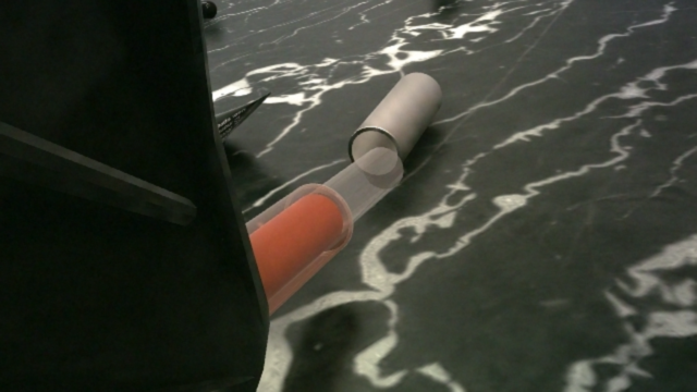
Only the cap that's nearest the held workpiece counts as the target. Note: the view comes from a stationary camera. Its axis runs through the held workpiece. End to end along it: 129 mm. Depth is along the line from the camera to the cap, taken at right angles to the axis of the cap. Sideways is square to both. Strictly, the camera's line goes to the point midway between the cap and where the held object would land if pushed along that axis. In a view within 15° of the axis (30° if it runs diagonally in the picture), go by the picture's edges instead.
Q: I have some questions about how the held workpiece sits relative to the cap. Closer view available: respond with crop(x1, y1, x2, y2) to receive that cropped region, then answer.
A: crop(290, 120, 460, 290)
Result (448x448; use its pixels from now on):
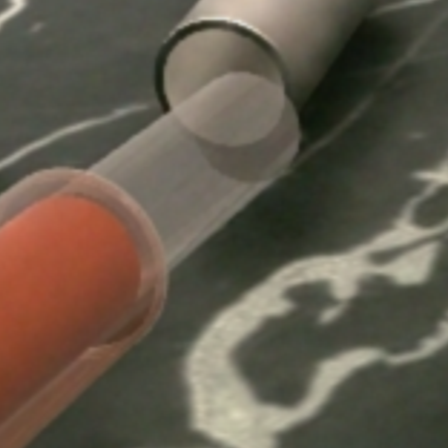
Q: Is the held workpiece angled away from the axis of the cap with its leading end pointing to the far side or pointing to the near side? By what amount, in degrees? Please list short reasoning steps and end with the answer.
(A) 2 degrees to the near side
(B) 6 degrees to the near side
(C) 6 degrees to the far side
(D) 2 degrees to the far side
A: If it were straight, the held workpiece would be seen about 33° from end-on
It's seen about 27° from end-on
Its tail end leans 33 - 27 = 6° to the near side, so its leading end points to the far side
=> C
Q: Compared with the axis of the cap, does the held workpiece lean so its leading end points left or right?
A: right
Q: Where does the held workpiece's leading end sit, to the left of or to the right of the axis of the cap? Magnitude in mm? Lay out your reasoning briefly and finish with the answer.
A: Leading end at [245, 127], cap at [223, 88]
Gap along the axis ≈ 3.5 mm
Pushed straight in, it lands at [257, 111]
Its miss has a component of 41.1 px right
Scale that way ≈ 10.8 px/mm
Offset = 41.1 / 10.8 = 3.8 mm
=> 3.8 mm right
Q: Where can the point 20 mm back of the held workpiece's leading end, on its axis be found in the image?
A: [161, 195]
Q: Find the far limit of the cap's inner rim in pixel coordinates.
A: [191, 131]
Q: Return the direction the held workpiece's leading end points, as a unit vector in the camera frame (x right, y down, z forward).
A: [0.39, -0.31, 0.87]
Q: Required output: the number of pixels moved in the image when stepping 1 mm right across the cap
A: 10.8
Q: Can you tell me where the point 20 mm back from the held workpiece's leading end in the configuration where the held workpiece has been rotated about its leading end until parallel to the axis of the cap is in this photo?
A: [170, 232]
